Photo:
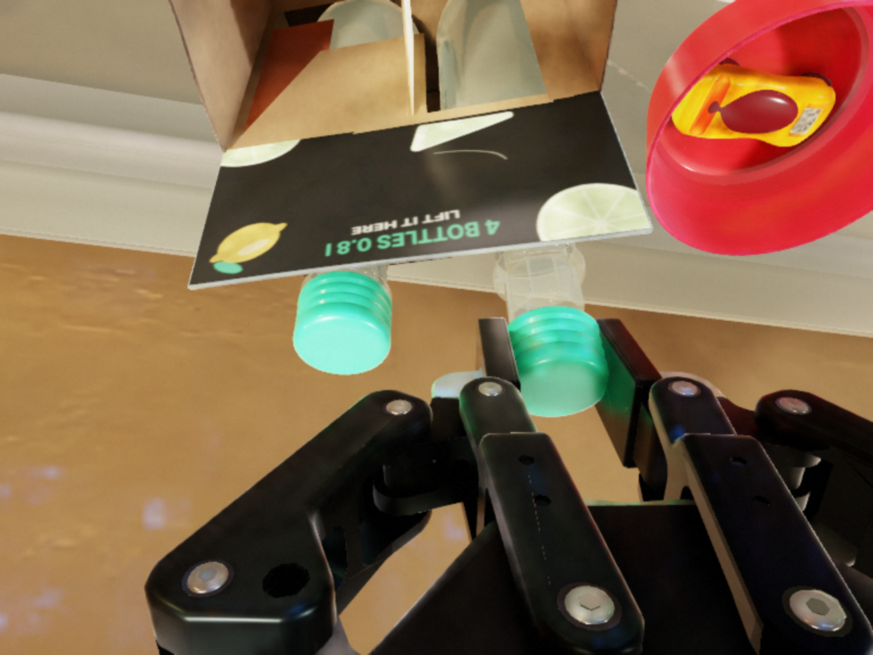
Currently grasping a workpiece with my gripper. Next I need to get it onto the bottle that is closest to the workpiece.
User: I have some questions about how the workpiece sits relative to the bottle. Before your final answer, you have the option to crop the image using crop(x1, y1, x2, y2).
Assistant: crop(460, 260, 610, 410)
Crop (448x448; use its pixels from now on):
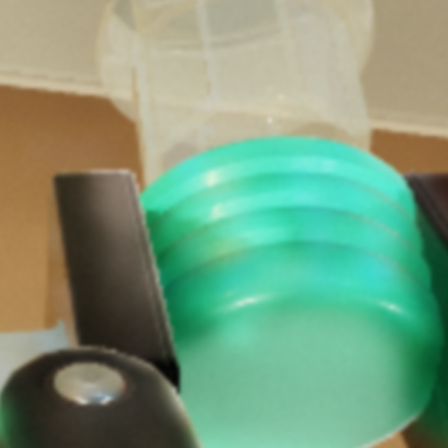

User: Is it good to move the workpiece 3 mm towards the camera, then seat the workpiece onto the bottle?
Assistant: Yes. It's already straight, so go ahead.

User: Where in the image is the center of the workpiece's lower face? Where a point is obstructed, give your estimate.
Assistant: [265, 230]

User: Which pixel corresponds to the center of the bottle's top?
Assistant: [257, 171]

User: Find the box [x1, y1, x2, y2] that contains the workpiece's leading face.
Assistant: [116, 128, 417, 320]

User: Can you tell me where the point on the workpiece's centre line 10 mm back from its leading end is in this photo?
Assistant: [280, 322]

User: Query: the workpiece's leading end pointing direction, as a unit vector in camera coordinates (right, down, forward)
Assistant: [-0.01, -0.76, 0.65]

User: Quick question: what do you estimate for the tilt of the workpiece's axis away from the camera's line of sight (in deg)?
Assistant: 51

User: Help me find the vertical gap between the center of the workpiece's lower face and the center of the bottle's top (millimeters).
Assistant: 4

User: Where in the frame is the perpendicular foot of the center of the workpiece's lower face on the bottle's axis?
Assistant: [263, 205]

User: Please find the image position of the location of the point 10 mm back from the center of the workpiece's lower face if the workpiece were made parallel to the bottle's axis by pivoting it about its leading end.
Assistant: [282, 322]

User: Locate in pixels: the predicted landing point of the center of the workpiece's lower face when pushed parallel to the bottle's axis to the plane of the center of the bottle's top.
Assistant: [259, 196]
